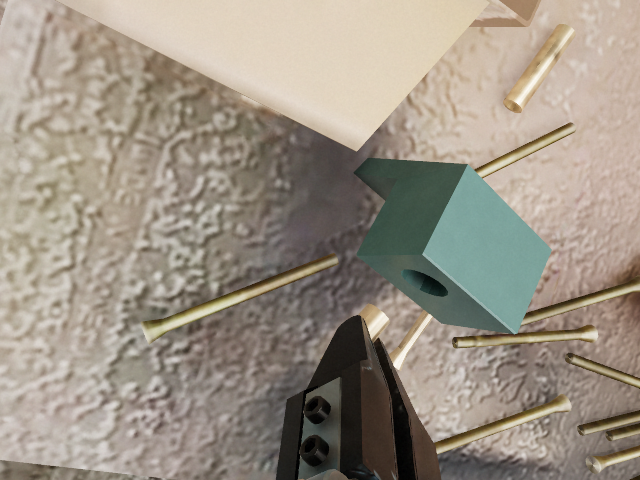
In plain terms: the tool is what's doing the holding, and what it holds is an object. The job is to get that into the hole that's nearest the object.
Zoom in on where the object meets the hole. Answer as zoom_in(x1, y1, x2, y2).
zoom_in(290, 210, 480, 400)
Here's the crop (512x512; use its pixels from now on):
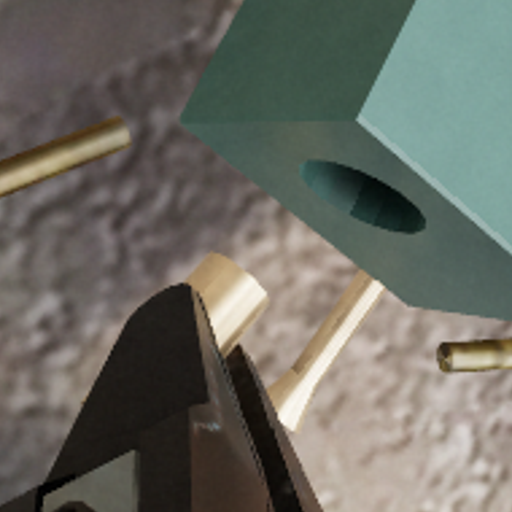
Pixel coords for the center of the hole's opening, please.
(361, 197)
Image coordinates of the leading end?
(238, 279)
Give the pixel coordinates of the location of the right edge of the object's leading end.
(269, 304)
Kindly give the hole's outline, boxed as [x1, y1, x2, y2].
[299, 160, 425, 233]
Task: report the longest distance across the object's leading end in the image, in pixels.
80 px
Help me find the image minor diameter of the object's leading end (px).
21 px
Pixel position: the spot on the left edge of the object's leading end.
(207, 254)
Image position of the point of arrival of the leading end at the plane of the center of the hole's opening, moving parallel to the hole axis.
(284, 190)
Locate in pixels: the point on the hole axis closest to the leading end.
(314, 292)
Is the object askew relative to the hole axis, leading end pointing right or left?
right
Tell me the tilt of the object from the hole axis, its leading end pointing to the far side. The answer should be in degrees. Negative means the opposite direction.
2.3
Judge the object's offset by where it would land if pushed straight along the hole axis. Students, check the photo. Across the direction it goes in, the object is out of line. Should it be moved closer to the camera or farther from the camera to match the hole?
Closer
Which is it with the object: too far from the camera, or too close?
Too far from the camera, 9.4 mm.
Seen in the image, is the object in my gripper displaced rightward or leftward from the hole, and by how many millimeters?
Leftward, 7.5 mm
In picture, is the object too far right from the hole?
No
